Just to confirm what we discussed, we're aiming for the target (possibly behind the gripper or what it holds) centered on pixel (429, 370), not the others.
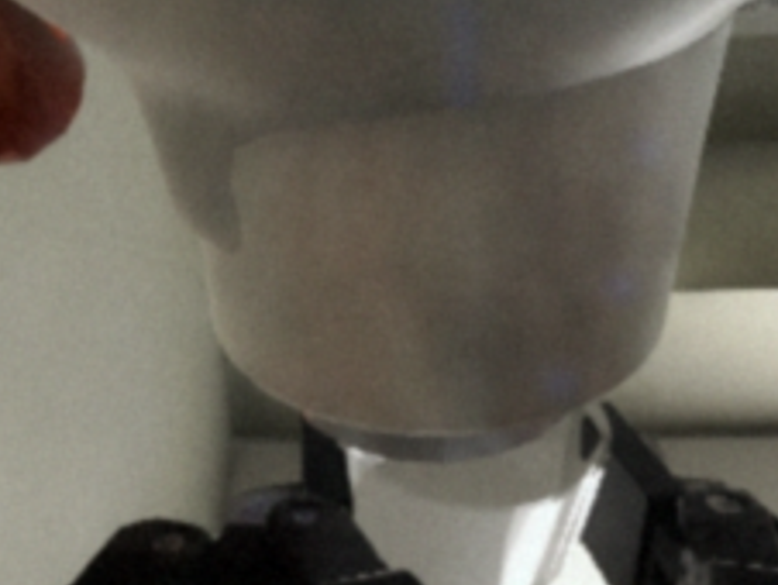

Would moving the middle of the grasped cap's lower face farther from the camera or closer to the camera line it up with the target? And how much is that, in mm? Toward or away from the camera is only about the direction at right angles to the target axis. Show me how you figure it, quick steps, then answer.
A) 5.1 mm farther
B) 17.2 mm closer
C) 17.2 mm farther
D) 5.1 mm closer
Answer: Leading end at (469, 413), target at (429, 370)
Gap along the axis ≈ 20.6 mm
Pushed straight on, it lands at (476, 307)
Its miss has a component of 64.3 px farther from the camera
Scale that way ≈ 3.74 px/mm
Offset = 64.3 / 3.74 = 17.2 mm
Final answer: B
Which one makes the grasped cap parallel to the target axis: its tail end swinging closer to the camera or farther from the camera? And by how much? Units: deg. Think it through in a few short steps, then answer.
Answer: Leading end at (469, 413)
20 mm back along its center line: (456, 499)
If it were straight, that would be at (463, 501)
The difference has a component of 1.3 px farther from the camera
At about 3.76 px/mm, that's 1.3 / 3.76 = 0.3 mm
Its tail end leans asin(0.3 / 20) = 1° that way, so its leading end points closer to the camera
Final answer: Closer, 1 degree
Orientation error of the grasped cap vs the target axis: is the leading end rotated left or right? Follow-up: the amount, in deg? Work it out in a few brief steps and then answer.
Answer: Leading end at (469, 413)
20 mm back along its center line: (456, 499)
If it were straight, that would be at (463, 501)
The difference has a component of 7.2 px left
At about 5.6 px/mm, that's 7.2 / 5.6 = 1.3 mm
Its tail end leans asin(1.3 / 20) = 4° that way, so its leading end points right
Final answer: Right, 4 degrees
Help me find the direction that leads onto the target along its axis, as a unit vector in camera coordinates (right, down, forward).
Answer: [-0.06, -0.77, -0.63]
